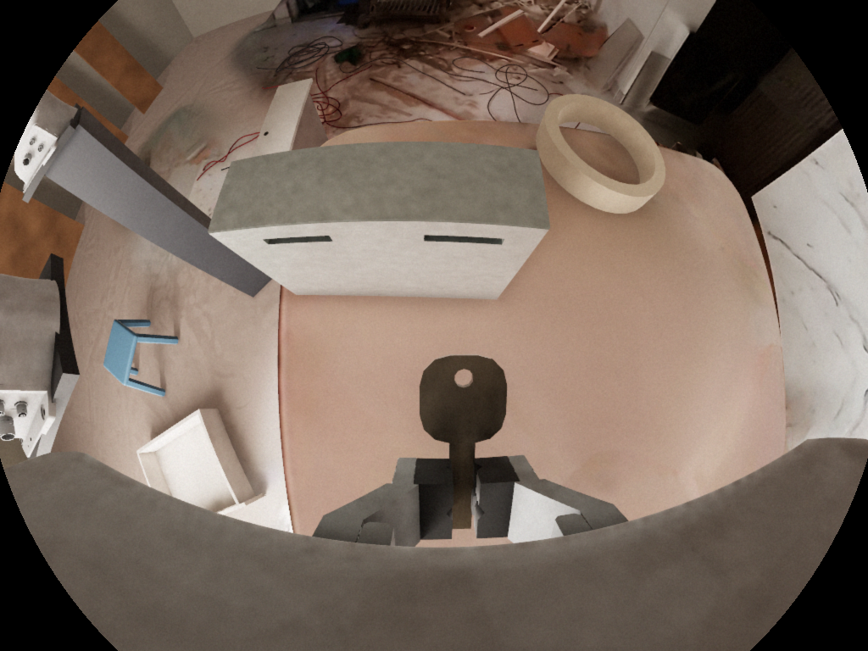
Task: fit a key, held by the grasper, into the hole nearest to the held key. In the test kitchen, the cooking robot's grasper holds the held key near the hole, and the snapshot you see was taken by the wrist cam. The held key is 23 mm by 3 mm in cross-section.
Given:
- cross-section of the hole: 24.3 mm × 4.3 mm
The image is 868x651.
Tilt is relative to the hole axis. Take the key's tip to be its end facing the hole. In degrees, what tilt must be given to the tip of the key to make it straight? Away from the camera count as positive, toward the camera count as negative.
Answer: +11°
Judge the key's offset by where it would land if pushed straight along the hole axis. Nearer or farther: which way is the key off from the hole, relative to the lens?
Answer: Nearer
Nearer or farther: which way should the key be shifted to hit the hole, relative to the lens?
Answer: Farther
